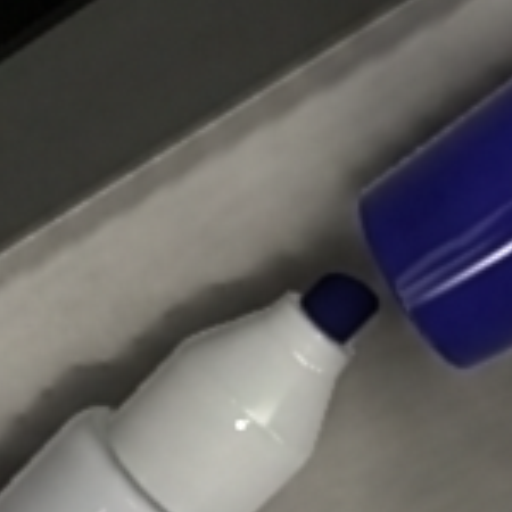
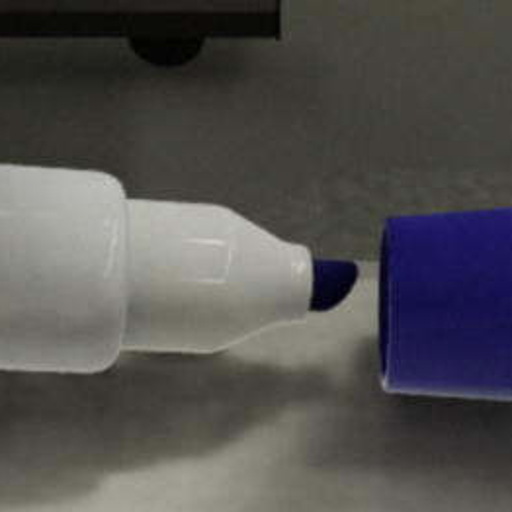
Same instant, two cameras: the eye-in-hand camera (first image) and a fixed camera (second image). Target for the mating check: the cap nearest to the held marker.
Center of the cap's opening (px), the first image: (415, 281)
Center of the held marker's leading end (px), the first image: (367, 282)
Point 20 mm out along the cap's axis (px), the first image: (197, 413)
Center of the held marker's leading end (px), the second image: (355, 277)
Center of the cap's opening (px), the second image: (384, 305)
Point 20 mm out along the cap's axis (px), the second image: (159, 306)
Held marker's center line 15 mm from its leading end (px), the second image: (191, 268)
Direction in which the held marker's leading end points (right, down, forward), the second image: [0.98, 0.02, 0.22]
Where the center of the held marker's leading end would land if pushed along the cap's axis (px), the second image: (383, 277)
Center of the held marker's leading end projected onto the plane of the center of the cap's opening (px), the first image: (396, 264)
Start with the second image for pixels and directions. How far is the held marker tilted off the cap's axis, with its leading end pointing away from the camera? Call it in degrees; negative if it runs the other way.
15
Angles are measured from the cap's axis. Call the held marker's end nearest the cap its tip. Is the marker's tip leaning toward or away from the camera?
It's leaning away from the camera.
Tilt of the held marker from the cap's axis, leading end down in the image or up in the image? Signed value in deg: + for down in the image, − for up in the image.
3
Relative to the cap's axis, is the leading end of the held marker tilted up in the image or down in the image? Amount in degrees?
3 degrees down
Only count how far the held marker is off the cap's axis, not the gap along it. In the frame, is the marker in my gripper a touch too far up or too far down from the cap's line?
up
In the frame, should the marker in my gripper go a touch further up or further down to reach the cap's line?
down
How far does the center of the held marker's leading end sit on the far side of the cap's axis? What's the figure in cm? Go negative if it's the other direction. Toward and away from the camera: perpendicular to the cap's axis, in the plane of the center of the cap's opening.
0.1
